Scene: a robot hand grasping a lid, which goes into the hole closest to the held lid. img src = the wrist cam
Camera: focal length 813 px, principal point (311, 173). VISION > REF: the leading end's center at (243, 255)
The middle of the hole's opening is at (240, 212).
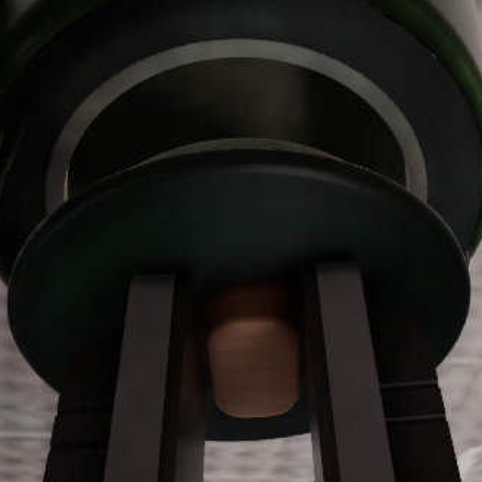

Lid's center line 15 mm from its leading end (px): (245, 341)
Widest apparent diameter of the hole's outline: 349 px
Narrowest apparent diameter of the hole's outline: 274 px
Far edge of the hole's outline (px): (245, 333)
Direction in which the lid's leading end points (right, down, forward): [-0.08, -0.69, 0.72]
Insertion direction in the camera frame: [-0.09, -0.58, 0.81]
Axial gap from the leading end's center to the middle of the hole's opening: 10.5 mm
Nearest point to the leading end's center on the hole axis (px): (242, 256)
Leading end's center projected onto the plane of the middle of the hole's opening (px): (241, 211)

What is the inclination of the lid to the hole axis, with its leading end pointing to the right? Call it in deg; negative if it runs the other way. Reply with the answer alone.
1

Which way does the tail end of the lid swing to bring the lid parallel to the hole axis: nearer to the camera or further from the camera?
Nearer
